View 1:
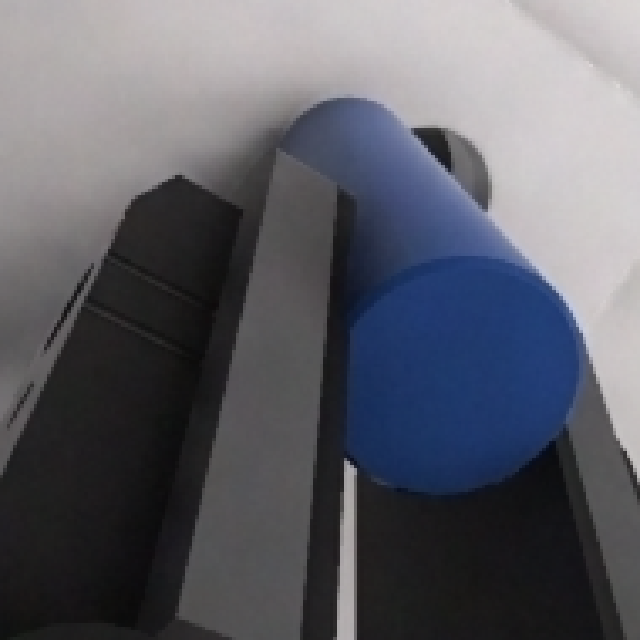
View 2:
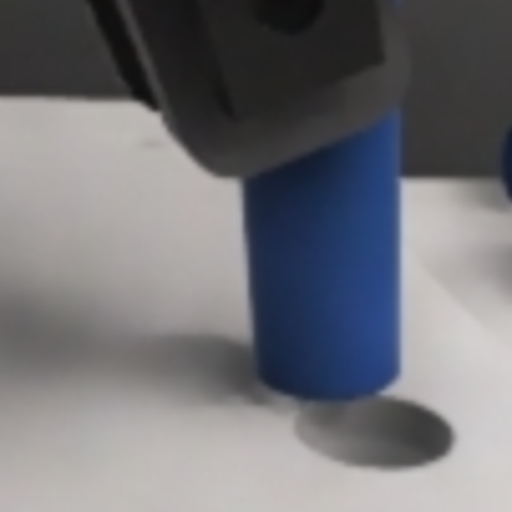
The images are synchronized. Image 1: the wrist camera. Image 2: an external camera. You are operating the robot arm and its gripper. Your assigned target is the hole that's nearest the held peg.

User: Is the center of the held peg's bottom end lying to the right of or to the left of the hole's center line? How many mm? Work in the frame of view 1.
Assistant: 10 mm left
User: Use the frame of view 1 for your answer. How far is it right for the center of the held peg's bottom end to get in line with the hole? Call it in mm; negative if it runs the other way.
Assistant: 10
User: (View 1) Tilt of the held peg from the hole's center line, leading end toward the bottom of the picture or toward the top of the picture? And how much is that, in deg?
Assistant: 2 degrees up
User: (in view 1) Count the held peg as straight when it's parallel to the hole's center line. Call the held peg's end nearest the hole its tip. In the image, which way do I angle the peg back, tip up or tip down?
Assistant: Tip down
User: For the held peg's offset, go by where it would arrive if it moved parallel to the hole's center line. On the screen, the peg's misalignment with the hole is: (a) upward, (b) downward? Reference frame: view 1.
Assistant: (a) upward
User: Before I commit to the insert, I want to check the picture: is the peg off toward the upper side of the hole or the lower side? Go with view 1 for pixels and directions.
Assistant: It's off toward the upper side in the picture.
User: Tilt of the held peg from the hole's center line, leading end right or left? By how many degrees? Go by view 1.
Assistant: 5 degrees right
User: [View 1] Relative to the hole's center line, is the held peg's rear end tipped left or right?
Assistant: Left
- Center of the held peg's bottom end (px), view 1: (346, 166)
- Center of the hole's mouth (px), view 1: (423, 198)
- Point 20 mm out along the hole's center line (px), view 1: (485, 250)
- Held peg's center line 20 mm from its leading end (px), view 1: (375, 223)
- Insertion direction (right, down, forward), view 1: [-0.23, -0.29, 0.93]
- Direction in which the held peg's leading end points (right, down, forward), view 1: [-0.14, -0.33, 0.93]
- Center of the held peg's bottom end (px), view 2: (328, 372)
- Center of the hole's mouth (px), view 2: (373, 428)
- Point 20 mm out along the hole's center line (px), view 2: (390, 244)
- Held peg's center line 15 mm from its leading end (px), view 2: (322, 237)
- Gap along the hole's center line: 1 mm
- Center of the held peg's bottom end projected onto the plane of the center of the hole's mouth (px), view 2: (327, 384)
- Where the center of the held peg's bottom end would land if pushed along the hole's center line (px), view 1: (343, 163)
